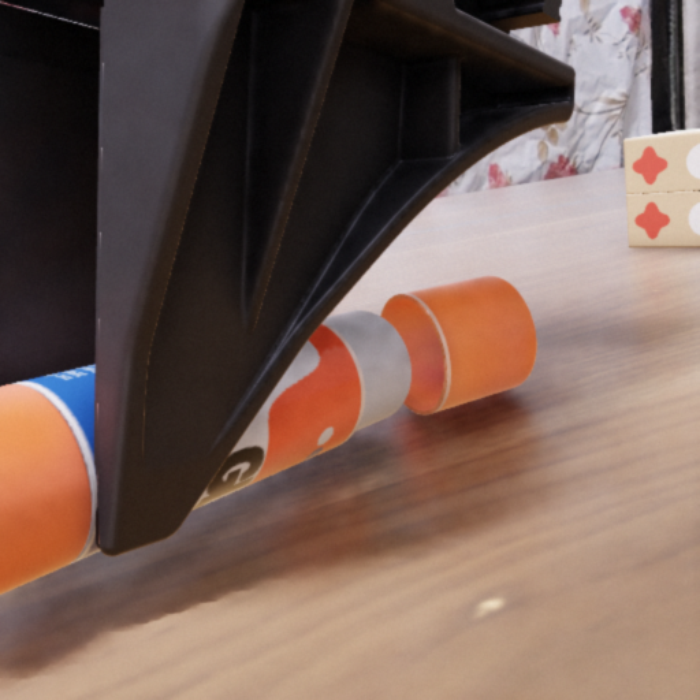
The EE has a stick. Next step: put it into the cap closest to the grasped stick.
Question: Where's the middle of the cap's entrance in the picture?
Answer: (410, 355)

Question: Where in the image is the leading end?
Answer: (364, 365)

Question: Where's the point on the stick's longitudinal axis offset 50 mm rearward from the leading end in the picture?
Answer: (189, 424)

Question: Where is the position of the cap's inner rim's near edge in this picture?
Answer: (440, 347)

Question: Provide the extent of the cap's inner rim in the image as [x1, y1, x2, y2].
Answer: [380, 298, 443, 411]

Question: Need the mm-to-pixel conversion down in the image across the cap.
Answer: 4.5

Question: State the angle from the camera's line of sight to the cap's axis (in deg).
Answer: 60 deg

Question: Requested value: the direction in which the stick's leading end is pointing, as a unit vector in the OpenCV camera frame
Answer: [0.60, -0.18, 0.78]

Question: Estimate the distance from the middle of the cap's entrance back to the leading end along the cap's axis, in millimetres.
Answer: 11.7 mm

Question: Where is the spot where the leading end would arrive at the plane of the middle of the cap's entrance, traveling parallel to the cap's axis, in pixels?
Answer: (410, 353)

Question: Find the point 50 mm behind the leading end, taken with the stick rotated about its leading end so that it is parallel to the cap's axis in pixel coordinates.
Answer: (134, 426)

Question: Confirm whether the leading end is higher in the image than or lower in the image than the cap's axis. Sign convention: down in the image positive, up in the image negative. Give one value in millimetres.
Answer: -0.3

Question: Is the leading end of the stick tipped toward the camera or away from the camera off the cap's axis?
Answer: Away

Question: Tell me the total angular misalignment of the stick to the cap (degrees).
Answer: 25 deg
